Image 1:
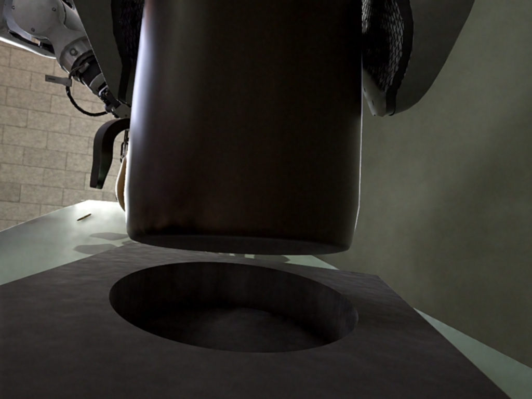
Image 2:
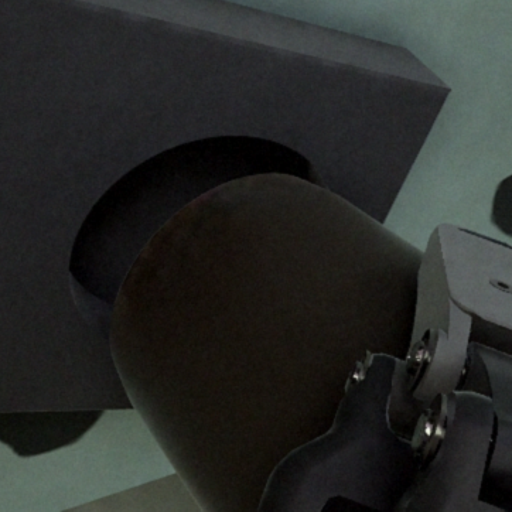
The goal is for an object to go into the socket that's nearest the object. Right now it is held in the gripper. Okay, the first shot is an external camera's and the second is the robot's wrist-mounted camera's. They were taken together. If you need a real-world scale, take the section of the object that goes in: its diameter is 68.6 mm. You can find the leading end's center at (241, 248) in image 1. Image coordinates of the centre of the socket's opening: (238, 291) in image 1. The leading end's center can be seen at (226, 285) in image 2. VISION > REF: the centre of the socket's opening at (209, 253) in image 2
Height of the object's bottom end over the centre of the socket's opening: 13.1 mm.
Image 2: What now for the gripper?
Tilt the object's back end 15° left and 5° closer to the camera, pivoting on its leading end. Then guide it straight in.
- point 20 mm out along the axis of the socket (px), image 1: (245, 225)
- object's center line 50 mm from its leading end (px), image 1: (250, 97)
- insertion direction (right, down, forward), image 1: [-0.12, 0.99, 0.03]
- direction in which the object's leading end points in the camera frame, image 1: [-0.04, 0.97, -0.23]
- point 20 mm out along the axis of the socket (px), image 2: (234, 305)
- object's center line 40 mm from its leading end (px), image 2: (330, 388)
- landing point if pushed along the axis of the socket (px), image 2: (210, 252)
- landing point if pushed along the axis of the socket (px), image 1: (236, 291)
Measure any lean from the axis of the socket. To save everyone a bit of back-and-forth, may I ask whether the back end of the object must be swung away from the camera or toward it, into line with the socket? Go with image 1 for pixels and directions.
Toward
